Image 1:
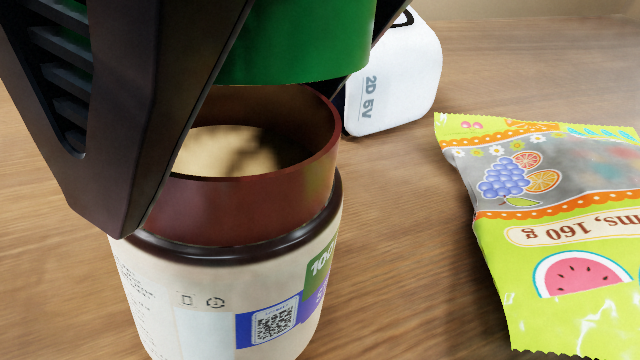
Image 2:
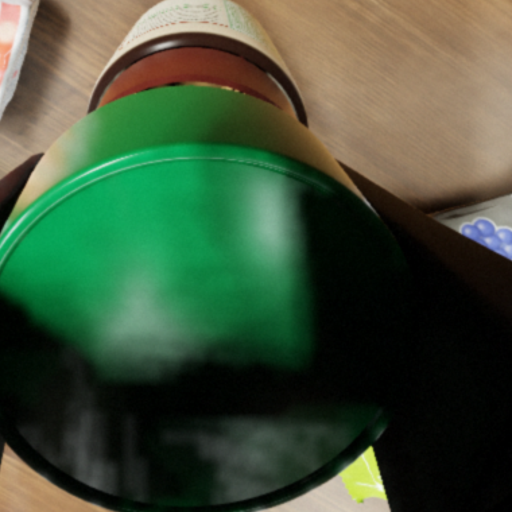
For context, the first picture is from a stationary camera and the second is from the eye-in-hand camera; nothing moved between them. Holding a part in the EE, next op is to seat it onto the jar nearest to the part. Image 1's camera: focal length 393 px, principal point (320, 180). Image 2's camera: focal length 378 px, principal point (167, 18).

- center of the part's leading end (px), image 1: (222, 43)
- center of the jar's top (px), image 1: (227, 111)
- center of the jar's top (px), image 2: (192, 186)
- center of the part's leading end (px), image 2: (186, 246)
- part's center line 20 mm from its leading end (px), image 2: (195, 351)
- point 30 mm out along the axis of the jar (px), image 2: (186, 310)
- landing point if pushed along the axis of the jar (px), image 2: (189, 185)
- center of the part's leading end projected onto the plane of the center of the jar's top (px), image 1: (225, 112)
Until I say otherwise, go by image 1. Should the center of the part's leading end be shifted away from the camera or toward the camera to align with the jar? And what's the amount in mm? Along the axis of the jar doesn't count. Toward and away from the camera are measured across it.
0 mm
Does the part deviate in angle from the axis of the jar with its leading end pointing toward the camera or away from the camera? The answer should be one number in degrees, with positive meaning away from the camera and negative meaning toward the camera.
-8
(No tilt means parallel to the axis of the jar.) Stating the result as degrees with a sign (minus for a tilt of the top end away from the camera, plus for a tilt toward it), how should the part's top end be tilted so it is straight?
+8°
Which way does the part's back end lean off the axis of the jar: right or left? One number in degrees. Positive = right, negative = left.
0
